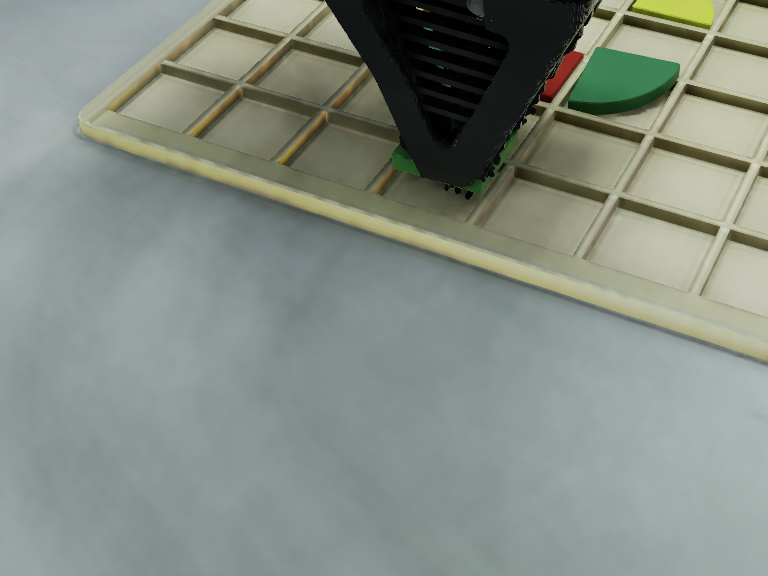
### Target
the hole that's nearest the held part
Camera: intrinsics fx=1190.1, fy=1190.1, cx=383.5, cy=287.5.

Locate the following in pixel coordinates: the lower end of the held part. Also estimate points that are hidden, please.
(455, 154)
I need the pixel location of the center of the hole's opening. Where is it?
(439, 178)
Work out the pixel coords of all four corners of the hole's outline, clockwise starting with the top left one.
(416, 138), (507, 164), (464, 222), (370, 193)
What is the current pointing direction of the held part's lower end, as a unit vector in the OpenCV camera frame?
[0.00, 0.73, 0.68]
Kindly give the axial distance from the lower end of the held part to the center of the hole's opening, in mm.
4.9
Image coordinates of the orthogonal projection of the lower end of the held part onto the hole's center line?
(439, 163)
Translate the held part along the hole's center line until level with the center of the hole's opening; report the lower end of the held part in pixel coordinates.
(455, 169)
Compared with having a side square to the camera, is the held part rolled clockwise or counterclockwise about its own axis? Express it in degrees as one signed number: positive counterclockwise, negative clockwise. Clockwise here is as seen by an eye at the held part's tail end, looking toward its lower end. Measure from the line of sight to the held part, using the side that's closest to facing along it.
-22
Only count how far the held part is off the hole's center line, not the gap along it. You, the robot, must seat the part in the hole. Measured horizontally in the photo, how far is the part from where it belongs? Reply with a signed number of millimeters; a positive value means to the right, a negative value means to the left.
+4.2 mm
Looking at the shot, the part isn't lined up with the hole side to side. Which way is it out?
Right
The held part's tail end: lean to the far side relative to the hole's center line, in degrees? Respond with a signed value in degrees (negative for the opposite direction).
0
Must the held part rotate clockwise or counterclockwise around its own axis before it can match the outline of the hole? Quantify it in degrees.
1 degree clockwise
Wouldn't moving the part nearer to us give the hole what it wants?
Yes
